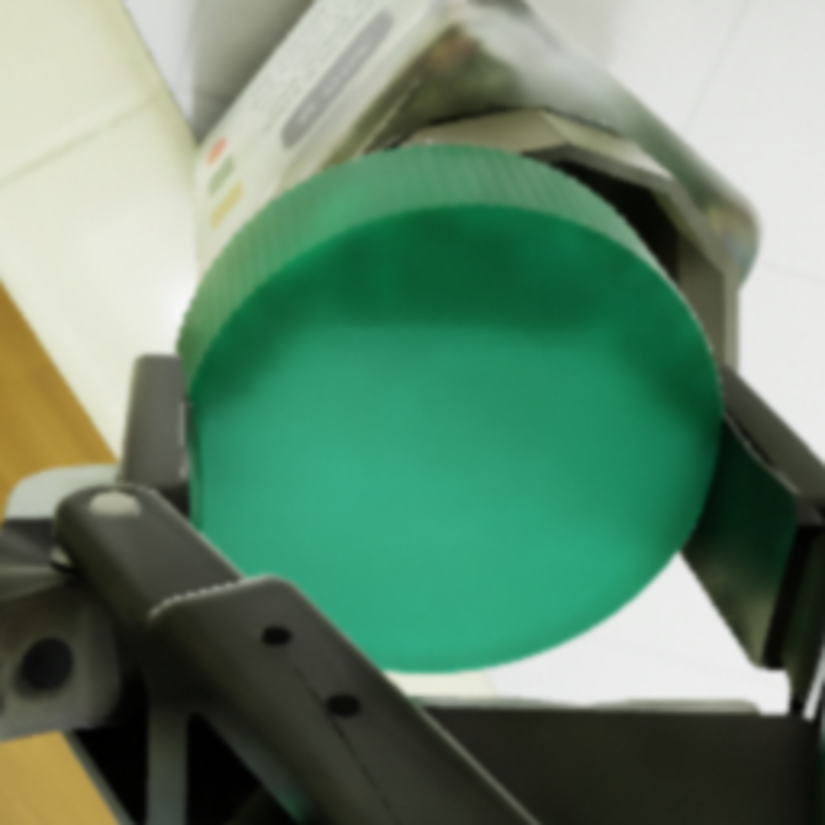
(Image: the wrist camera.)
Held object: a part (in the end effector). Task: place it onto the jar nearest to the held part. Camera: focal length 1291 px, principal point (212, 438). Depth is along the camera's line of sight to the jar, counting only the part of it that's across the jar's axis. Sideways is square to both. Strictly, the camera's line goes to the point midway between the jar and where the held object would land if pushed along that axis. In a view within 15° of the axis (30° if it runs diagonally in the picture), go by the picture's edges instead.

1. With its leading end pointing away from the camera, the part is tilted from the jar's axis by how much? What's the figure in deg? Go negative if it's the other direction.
-1.0
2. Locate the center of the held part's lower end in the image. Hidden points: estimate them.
(419, 386)
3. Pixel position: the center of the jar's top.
(524, 362)
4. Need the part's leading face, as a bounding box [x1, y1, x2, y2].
[171, 143, 671, 588]
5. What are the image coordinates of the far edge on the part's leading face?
(512, 565)
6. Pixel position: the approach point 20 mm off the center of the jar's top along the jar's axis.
(564, 430)
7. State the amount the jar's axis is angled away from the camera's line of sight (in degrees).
29.2°
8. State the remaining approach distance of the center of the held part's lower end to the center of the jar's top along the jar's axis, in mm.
5 mm
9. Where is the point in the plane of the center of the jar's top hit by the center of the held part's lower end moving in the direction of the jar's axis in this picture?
(413, 371)
